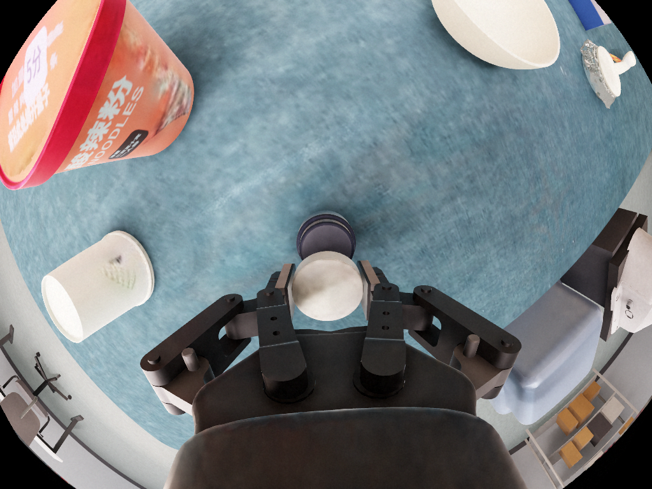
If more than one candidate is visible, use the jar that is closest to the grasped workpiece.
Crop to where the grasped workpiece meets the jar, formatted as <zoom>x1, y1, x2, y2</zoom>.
<zoom>210, 190, 400, 380</zoom>
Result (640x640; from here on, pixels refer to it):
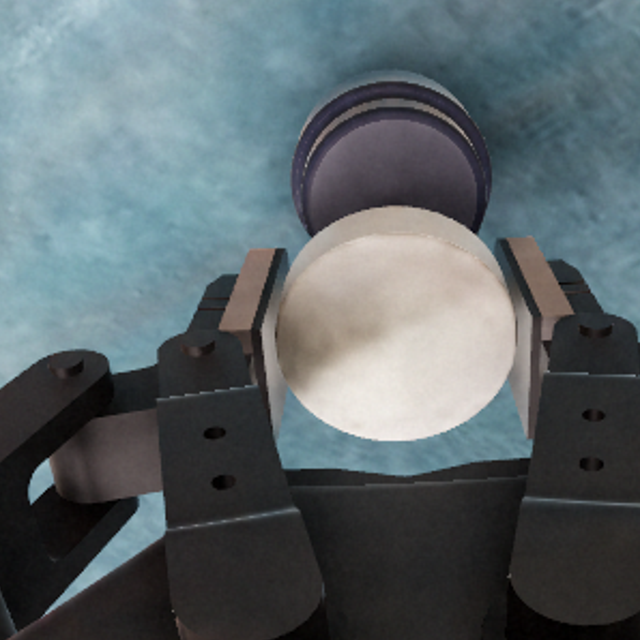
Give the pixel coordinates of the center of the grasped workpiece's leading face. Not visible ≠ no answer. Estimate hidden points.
(394,310)
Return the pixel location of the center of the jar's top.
(394,201)
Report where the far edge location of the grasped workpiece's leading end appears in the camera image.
(406,402)
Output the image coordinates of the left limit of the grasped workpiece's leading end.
(282,321)
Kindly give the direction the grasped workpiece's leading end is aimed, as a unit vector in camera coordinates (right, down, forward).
[-0.03, -0.34, 0.94]
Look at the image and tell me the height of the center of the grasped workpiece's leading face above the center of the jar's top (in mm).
11.1 mm
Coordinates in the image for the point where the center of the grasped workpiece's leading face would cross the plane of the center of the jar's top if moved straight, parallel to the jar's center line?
(392,285)
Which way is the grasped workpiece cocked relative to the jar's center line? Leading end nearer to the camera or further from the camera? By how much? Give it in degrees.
nearer, 4 degrees
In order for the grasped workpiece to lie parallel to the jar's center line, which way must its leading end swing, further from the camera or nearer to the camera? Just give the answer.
further
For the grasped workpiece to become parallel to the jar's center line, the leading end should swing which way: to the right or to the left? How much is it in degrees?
left, 1 degree
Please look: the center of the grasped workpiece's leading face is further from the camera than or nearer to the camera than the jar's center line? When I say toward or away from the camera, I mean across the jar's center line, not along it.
further
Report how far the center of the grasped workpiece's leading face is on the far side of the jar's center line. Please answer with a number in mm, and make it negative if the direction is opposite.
16.6
